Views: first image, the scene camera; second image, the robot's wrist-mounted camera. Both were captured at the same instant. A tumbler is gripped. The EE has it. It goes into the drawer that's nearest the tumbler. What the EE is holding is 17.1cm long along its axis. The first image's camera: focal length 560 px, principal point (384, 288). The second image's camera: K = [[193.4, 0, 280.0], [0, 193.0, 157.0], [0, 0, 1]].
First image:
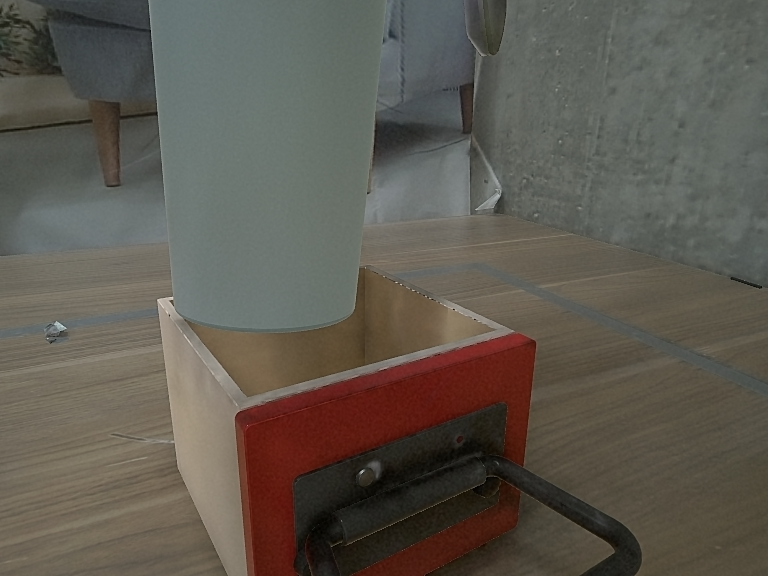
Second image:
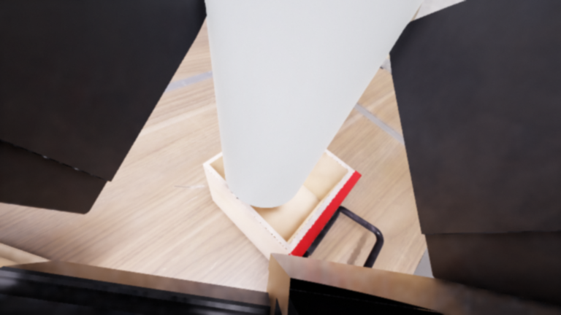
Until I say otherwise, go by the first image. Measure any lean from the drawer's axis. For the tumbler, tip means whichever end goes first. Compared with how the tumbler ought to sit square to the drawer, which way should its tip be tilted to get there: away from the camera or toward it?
Away from the camera
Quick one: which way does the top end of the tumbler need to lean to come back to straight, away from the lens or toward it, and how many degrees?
Toward the lens, 5°
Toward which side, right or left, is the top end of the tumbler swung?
right
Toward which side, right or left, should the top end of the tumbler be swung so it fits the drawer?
left
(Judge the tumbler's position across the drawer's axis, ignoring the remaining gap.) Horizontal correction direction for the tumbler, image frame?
right
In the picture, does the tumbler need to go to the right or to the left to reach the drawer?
It needs to go to the right.
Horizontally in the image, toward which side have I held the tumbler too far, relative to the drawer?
The left.
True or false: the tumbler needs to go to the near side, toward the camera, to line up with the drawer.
False
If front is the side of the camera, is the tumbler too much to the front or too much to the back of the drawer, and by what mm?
Too much to the front, 2 mm.
